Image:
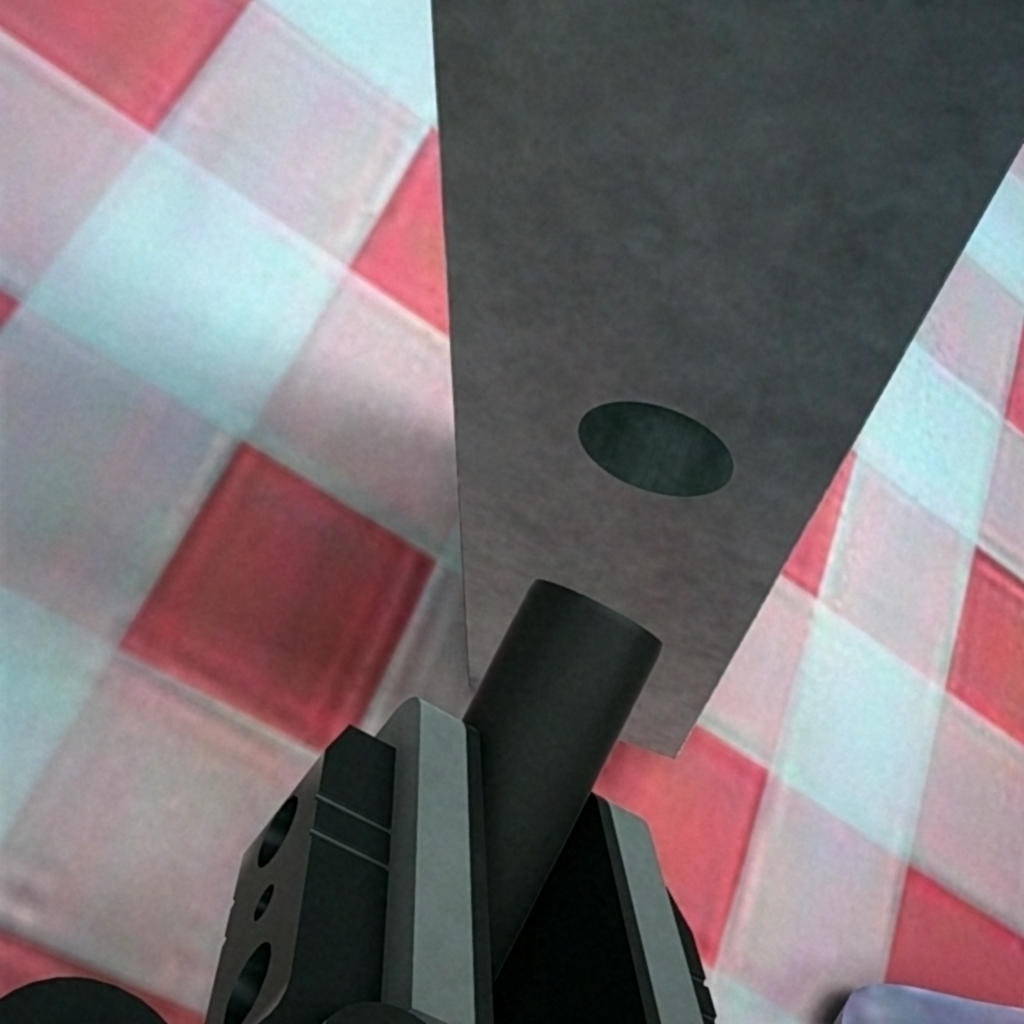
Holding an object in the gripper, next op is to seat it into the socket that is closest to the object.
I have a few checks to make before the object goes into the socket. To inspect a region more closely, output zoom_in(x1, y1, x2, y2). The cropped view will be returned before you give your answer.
zoom_in(280, 310, 860, 890)
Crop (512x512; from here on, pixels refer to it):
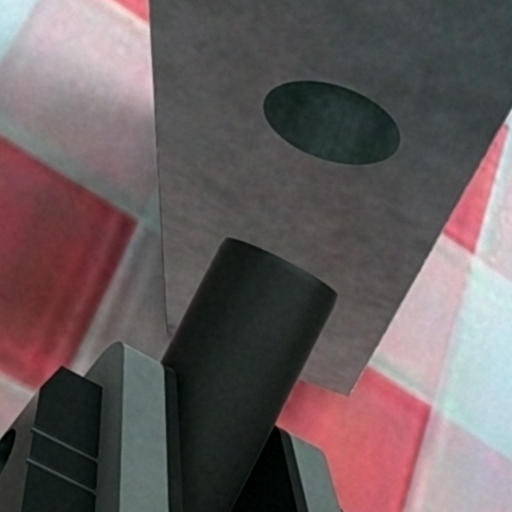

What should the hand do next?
Tilt the object's tail end 7 deg right and 15 deg towards the camera, pivoting on its leading end. Move the object 10.3 mm towards the camera. Then guide it straight in.
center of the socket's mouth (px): (330, 124)
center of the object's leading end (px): (280, 267)
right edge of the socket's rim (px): (398, 147)
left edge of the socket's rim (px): (263, 102)
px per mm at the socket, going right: 8.9
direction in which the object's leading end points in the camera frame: [0.46, -0.87, 0.18]
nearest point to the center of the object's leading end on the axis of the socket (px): (293, 232)
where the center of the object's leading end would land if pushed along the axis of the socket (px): (315, 167)
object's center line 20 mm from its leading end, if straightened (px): (223, 432)
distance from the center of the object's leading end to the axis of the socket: 10.3 mm
